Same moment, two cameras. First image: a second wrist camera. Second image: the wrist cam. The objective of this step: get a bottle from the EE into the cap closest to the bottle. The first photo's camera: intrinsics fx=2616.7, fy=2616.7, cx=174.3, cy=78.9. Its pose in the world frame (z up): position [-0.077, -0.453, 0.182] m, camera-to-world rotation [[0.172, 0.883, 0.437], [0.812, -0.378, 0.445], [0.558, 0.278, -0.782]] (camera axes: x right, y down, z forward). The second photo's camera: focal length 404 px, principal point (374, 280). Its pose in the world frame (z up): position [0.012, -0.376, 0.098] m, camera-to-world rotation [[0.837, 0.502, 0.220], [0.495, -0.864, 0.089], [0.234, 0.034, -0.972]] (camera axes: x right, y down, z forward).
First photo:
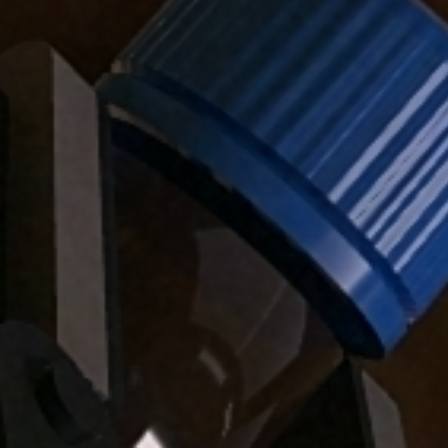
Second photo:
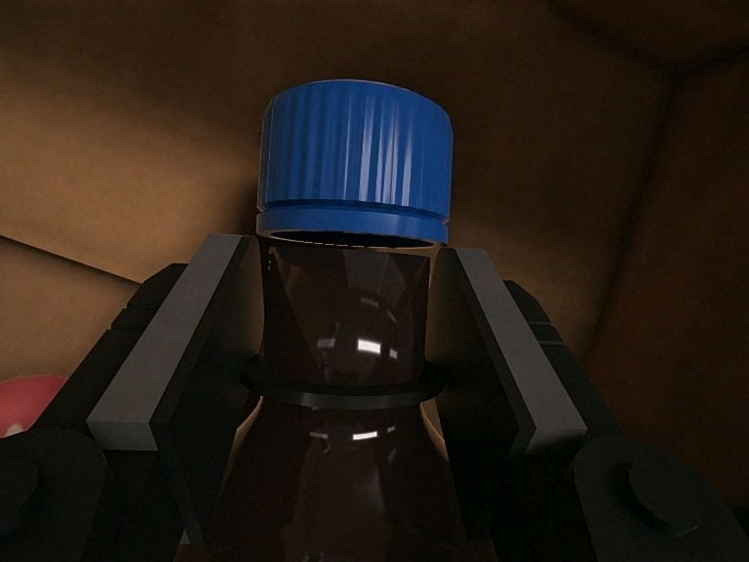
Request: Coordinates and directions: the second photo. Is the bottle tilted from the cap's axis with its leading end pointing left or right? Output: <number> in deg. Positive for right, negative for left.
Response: 0.1

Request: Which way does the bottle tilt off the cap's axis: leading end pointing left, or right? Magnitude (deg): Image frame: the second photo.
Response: 0.1° right

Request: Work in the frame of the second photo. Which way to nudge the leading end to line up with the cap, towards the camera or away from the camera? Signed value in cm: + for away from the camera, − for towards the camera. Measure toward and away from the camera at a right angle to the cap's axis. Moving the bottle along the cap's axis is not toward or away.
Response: 0.0
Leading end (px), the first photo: (213, 250)
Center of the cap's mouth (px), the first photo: (230, 230)
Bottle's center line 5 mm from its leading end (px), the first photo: (170, 300)
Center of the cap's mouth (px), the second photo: (352, 240)
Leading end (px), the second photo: (351, 253)
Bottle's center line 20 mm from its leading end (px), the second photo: (343, 377)
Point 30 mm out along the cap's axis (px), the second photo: (341, 426)
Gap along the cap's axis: 0.2 cm
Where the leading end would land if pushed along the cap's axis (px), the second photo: (351, 240)
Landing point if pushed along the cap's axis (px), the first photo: (231, 229)
